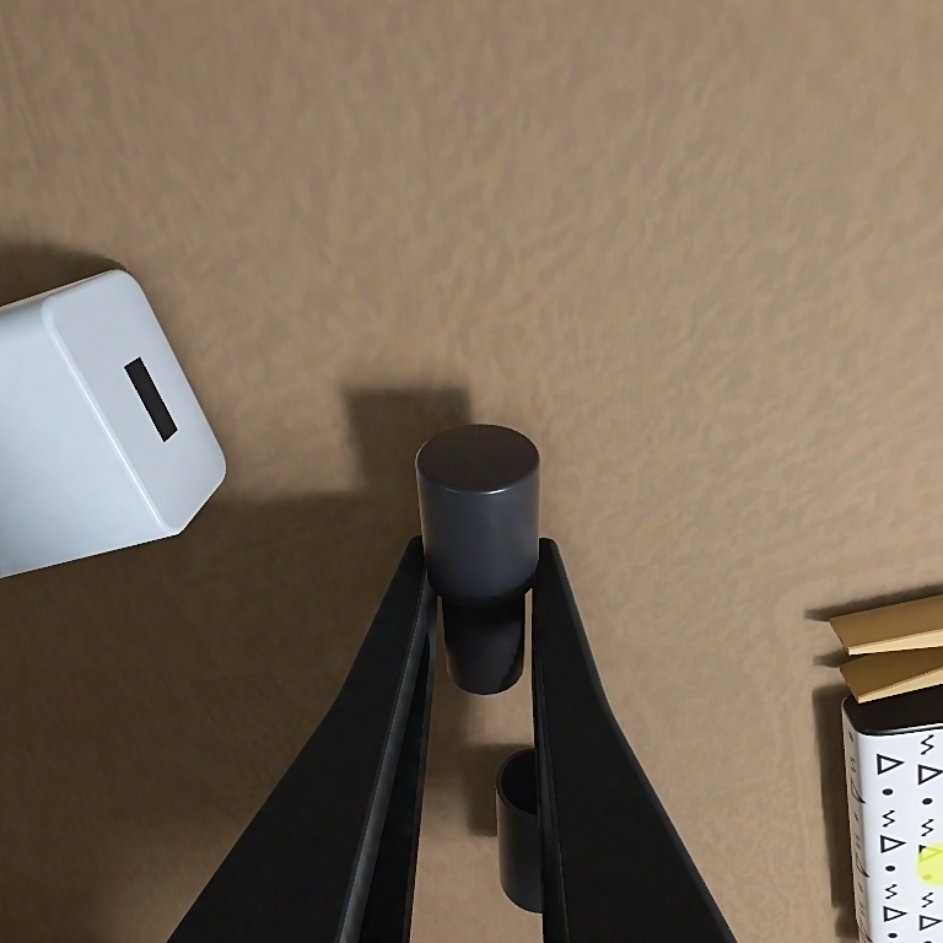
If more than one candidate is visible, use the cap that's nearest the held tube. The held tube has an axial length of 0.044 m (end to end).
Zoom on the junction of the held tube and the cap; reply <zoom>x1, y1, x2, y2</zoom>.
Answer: <zoom>140, 383, 700, 943</zoom>
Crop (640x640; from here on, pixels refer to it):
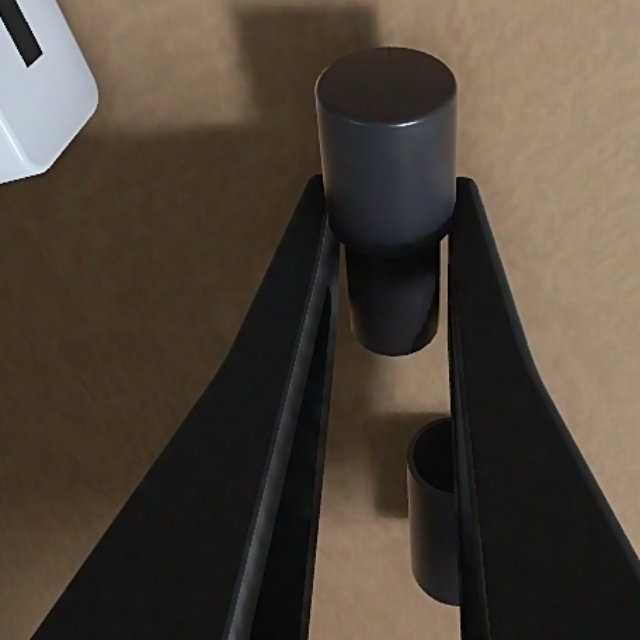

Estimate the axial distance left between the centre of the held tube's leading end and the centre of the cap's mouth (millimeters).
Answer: 35 mm

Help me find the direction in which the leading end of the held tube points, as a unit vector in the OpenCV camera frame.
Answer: [0.04, 0.82, 0.57]

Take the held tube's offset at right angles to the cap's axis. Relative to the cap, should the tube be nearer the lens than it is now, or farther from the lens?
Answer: Farther

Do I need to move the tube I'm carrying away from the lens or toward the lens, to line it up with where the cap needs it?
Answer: I need to move it away from the lens.

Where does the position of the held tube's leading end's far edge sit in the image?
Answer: (395, 286)

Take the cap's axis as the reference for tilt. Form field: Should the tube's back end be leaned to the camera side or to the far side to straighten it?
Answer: The back end should be leaned 8.2° to the far side.

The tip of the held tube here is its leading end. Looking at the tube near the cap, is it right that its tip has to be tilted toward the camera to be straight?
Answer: Yes

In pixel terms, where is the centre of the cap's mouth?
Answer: (456, 455)

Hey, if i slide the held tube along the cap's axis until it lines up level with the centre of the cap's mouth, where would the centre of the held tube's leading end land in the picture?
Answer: (401, 477)

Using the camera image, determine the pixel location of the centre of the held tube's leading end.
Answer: (394, 320)

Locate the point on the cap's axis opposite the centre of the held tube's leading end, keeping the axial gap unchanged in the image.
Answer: (456, 300)

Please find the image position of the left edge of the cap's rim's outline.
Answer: (412, 455)
